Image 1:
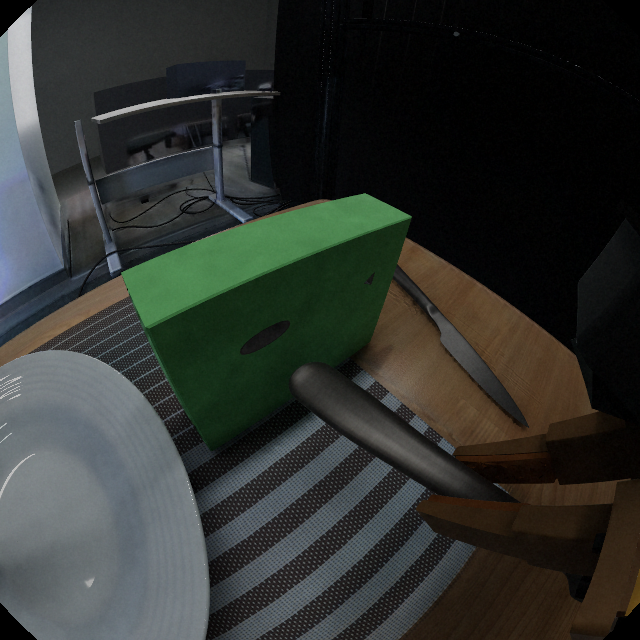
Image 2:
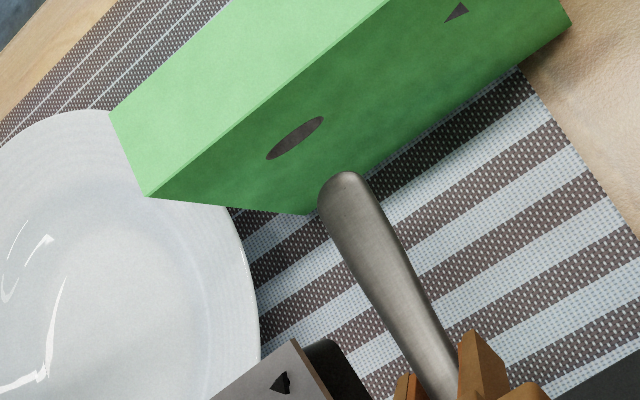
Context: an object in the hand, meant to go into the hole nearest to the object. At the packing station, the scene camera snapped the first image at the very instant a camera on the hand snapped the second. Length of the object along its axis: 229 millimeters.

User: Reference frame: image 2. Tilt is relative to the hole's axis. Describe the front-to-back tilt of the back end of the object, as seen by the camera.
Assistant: Leaning toward the camera

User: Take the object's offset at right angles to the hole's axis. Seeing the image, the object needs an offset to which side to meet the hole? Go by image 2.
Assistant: The left

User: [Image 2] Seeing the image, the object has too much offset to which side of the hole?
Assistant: The right

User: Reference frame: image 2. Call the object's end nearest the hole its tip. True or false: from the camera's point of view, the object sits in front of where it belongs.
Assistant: False

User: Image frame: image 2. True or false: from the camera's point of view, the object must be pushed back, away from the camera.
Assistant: False
